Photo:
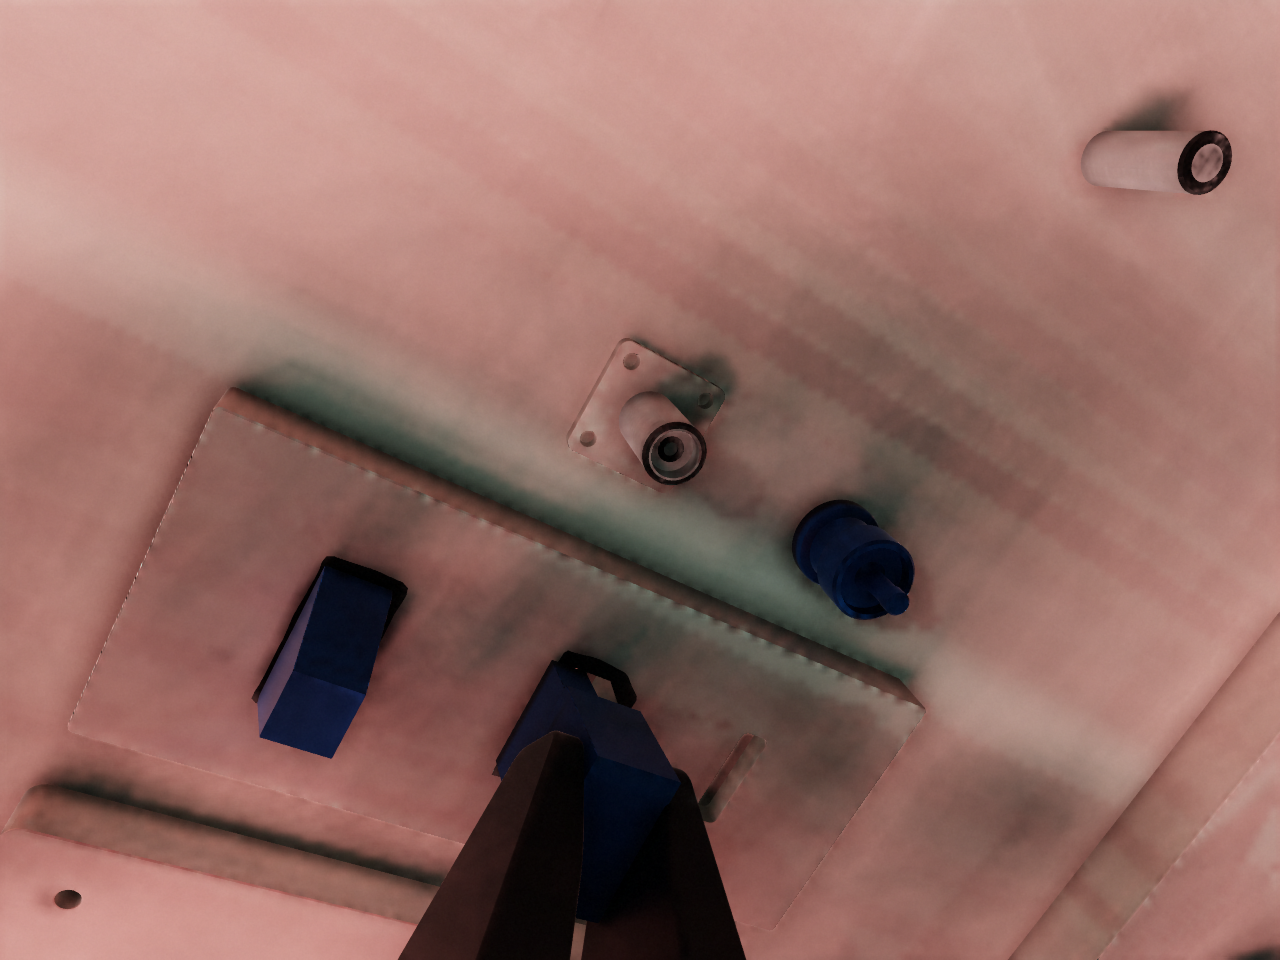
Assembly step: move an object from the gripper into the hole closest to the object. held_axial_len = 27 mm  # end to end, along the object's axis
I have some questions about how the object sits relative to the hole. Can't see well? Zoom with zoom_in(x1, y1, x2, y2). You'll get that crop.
zoom_in(290, 500, 670, 880)
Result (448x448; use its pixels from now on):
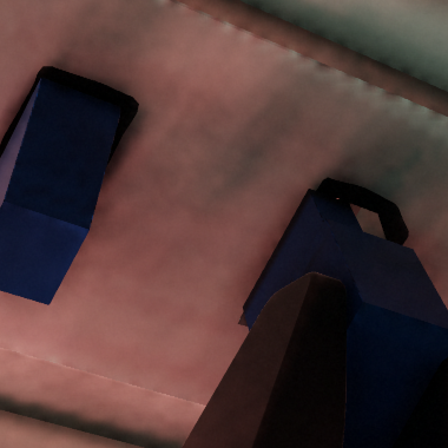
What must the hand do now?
Swing the object's tail end 5° to the left, pivoting on its leading end. Shift the object 2.8 mm to the right and 3.0 mm away from the viewer. Then guide it straight in.
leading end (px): [306, 258]
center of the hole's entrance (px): [331, 267]
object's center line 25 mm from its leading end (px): [358, 391]
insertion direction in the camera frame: [-0.22, -0.35, 0.91]
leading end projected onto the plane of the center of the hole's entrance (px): [305, 254]
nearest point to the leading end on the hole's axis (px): [333, 272]
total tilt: 5°
